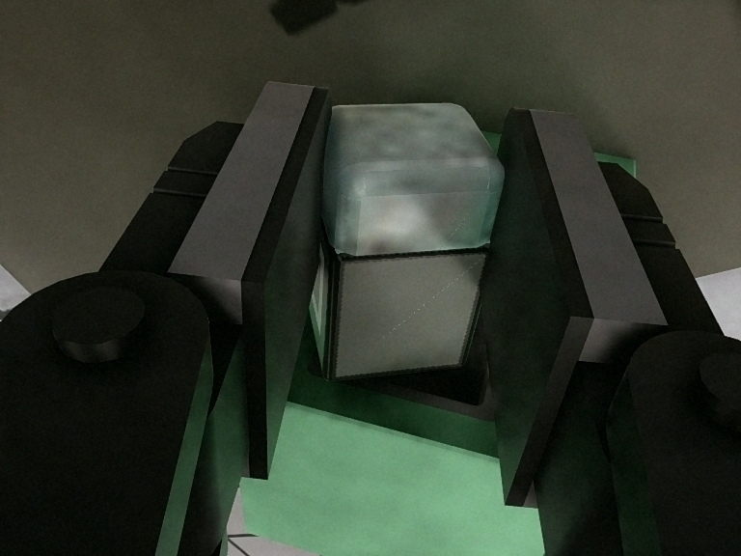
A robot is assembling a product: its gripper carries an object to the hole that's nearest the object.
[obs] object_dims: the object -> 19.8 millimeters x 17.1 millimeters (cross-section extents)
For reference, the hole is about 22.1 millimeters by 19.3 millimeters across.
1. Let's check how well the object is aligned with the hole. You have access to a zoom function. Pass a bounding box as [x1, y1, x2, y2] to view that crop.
[180, 60, 570, 450]
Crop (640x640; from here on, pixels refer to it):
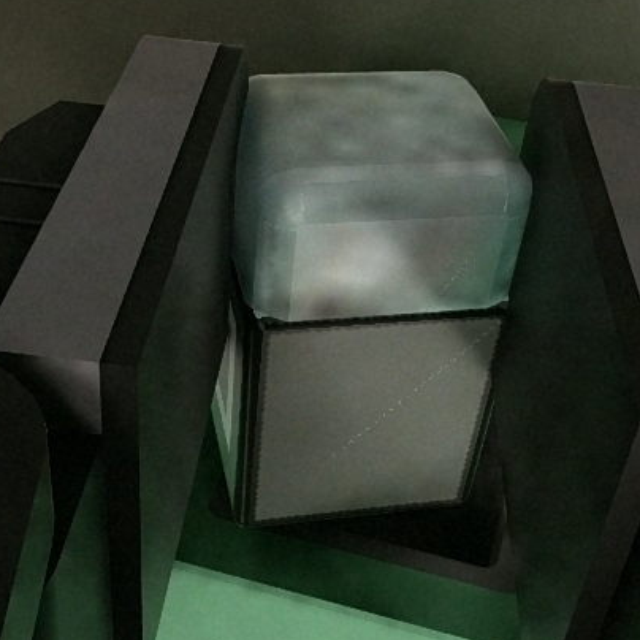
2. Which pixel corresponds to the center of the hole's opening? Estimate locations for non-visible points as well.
(390,454)
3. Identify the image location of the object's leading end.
(332,447)
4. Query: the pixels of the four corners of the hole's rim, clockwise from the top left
(301,357), (528,410), (496,570), (237,503)
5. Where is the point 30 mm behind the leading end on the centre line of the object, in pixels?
(375,145)
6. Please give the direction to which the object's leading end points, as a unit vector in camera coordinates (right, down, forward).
[-0.09, 0.75, 0.66]
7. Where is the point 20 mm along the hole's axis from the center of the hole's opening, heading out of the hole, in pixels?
(417,277)
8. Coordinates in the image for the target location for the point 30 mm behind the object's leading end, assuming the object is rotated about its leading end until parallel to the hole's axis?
(363,149)
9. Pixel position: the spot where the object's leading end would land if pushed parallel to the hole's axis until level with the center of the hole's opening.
(330,462)
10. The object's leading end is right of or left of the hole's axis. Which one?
Left
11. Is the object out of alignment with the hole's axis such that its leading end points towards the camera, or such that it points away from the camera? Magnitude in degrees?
Towards, 1°
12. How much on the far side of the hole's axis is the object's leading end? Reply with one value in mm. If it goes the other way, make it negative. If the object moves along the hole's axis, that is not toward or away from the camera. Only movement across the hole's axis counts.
-2
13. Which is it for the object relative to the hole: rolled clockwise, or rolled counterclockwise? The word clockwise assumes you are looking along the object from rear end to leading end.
Counterclockwise
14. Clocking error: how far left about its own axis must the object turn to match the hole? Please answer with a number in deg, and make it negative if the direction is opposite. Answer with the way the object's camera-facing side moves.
28
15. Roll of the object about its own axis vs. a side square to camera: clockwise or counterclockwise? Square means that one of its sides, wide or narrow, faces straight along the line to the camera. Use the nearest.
Counterclockwise
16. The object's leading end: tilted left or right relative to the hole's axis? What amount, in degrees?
Left, 1°
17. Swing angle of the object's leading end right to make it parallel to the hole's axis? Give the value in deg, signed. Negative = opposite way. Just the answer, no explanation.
1
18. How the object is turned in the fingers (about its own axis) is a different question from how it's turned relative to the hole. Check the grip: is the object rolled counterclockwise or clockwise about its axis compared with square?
Counterclockwise
